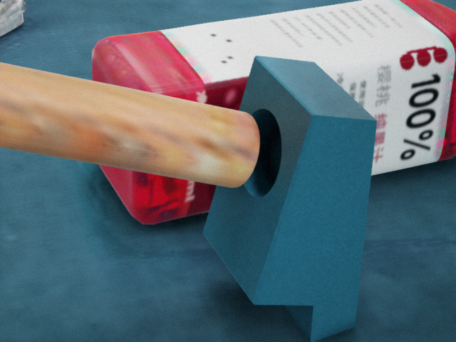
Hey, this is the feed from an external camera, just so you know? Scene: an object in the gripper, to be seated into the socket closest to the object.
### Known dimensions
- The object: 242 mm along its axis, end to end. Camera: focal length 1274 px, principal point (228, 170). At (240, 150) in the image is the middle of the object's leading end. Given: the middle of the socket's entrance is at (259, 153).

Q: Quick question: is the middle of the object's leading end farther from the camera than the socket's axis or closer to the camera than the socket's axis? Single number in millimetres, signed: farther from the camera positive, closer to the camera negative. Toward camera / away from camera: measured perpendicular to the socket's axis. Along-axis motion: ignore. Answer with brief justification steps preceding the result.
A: Leading end at (240, 150), socket at (259, 153)
Gap along the axis ≈ 2.2 mm
Pushed straight in, it lands at (246, 151)
Its miss has a component of 12.9 px farther from the camera
Scale that way ≈ 1.42 px/mm
Offset = 12.9 / 1.42 = 9.1 mm
So: 9.1
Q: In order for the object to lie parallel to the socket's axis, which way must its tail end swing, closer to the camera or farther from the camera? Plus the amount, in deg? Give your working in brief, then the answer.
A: If it were straight, the object would be seen about 62° from end-on
It's seen about 60° from end-on
Its tail end leans 62 - 60 = 2° closer to the camera, so its leading end points farther from the camera
So: 2° farther
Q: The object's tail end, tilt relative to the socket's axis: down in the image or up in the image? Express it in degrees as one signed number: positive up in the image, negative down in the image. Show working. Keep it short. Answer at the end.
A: Leading end at (240, 150)
50 mm back along its center line: (107, 125)
If it were straight, that would be at (102, 140)
The difference has a component of 15.4 px up in the image
At about 3.15 px/mm, that's 15.4 / 3.15 = 4.9 mm
Its tail end leans asin(4.9 / 50) = 6° that way, so its leading end points down in the image
So: 6
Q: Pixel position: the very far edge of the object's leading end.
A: (221, 149)
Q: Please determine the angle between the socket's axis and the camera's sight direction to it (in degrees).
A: 62
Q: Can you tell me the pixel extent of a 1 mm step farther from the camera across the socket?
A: 1.4
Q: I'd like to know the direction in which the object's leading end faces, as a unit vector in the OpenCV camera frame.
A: [0.85, 0.15, 0.50]
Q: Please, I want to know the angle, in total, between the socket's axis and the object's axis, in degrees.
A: 6
